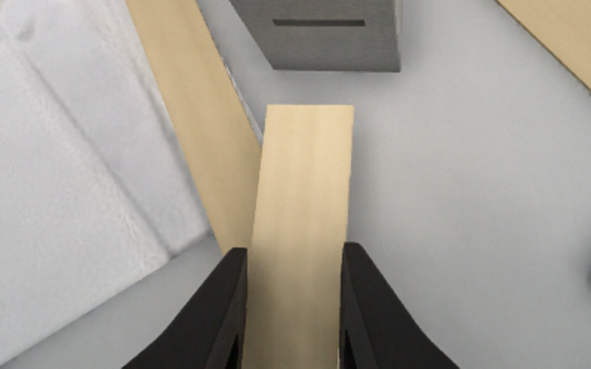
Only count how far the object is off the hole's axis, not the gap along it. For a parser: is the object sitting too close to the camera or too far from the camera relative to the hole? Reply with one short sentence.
It is too far from the camera.

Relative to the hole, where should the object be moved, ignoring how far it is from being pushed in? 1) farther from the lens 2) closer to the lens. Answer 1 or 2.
2
